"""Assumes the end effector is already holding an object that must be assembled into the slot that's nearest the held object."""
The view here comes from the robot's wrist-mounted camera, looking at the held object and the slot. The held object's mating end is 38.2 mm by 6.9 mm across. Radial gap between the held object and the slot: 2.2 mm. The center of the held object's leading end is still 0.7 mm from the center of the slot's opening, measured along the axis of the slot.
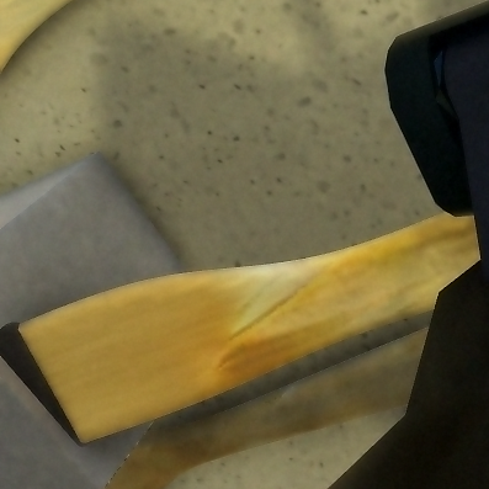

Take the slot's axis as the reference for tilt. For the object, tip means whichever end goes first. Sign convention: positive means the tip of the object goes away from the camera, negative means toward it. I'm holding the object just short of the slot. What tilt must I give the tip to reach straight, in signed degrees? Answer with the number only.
7.3
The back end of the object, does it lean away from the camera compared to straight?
Yes
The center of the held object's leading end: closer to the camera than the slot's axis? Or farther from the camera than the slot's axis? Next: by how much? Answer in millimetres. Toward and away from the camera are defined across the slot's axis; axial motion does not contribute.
0 mm
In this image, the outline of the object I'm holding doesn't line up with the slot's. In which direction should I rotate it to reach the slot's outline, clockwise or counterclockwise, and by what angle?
Counterclockwise, 13.4°.
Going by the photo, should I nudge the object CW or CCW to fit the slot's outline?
Nudge it 13.4° CCW.
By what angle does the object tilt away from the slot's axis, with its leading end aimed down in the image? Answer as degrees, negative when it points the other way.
3.8
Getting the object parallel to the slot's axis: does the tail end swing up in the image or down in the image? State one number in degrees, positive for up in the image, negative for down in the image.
-3.8
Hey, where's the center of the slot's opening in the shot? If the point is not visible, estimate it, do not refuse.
[51, 385]
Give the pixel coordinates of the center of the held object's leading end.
[52, 384]
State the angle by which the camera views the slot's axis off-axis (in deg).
38.4
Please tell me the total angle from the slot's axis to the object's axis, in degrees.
8.2
